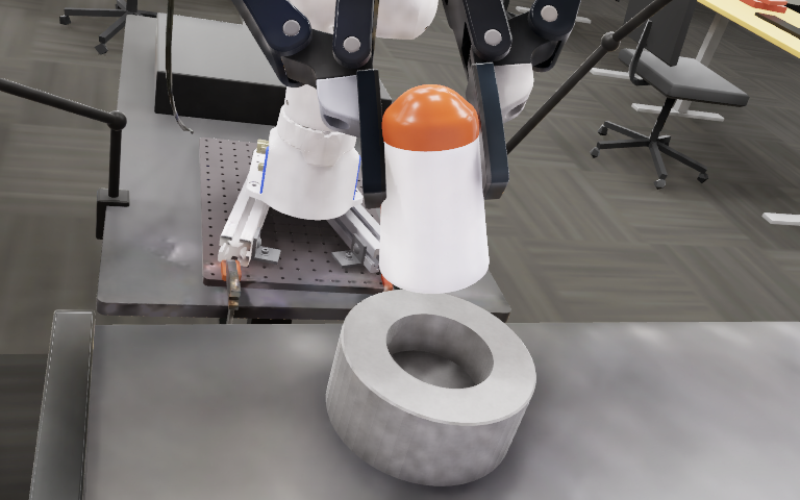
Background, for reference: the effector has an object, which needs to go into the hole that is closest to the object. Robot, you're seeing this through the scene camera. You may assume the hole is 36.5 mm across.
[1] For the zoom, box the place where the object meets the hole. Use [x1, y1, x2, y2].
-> [230, 30, 650, 450]
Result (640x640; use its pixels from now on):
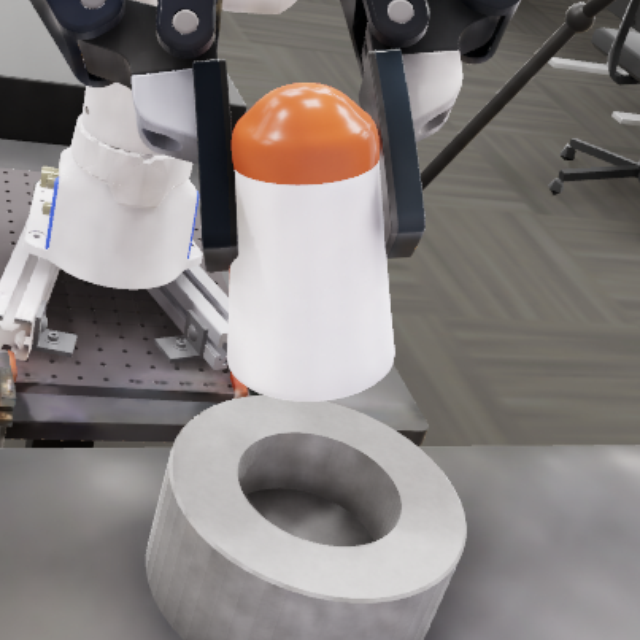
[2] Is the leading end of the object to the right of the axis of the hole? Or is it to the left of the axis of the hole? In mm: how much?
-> Left, 10.2 mm
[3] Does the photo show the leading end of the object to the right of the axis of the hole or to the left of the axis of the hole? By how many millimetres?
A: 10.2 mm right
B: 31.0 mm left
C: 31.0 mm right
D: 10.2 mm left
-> D
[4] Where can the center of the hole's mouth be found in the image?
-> [320, 486]
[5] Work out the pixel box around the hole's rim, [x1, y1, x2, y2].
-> [238, 432, 401, 546]
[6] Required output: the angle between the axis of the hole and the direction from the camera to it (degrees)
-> 52°
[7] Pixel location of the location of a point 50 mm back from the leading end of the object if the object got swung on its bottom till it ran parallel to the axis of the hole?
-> [376, 151]
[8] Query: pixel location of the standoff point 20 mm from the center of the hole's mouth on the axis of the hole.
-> [344, 413]
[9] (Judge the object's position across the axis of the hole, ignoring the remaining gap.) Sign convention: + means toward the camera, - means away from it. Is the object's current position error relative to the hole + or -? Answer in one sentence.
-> The error is -.
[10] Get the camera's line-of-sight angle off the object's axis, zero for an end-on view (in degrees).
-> 60°
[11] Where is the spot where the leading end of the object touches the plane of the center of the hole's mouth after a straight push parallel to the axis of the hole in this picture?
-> [285, 441]
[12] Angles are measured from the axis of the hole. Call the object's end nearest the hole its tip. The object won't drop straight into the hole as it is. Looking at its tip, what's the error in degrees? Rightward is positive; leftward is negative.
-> +16°
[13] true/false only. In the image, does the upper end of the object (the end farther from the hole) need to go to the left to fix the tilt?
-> false
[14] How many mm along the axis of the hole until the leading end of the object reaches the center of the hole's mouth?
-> 22.3 mm
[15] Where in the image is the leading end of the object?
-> [310, 361]
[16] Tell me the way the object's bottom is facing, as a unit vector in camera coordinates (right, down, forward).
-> [0.04, 0.88, 0.47]
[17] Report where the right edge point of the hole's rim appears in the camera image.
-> [401, 513]
